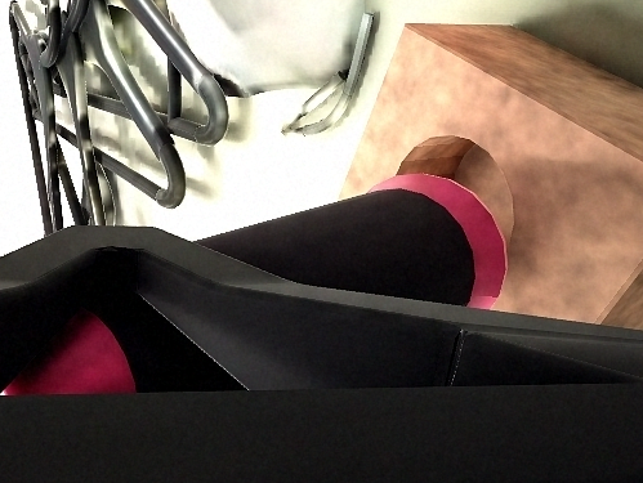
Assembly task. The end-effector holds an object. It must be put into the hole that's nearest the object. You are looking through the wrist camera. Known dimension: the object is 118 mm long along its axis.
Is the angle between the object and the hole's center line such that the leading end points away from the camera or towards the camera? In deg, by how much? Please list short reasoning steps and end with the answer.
If it were straight, the object would be seen about 45° from end-on
It's seen about 28° from end-on
Its tail end leans 45 - 28 = 17° towards the camera, so its leading end points away from the camera
Final answer: 17° away
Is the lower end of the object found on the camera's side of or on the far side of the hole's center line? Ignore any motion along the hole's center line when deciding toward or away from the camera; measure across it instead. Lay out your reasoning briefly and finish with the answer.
Leading end at (422, 254), hole at (445, 210)
Gap along the axis ≈ 20.6 mm
Pushed straight in, it lands at (480, 243)
Its miss has a component of 27.2 px towards the camera
Scale that way ≈ 3.08 px/mm
Offset = 27.2 / 3.08 = 8.8 mm
Final answer: Camera's side
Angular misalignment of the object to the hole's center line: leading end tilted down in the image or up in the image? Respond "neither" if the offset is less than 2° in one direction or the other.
Up
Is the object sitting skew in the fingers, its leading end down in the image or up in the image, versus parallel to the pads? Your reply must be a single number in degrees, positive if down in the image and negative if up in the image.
2
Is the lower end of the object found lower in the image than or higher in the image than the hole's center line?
Lower
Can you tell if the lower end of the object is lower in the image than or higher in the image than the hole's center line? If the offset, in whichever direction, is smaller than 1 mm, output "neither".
Lower
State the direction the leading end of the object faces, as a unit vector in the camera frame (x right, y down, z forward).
[0.72, -0.14, 0.68]
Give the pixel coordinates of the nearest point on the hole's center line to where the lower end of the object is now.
(389, 219)
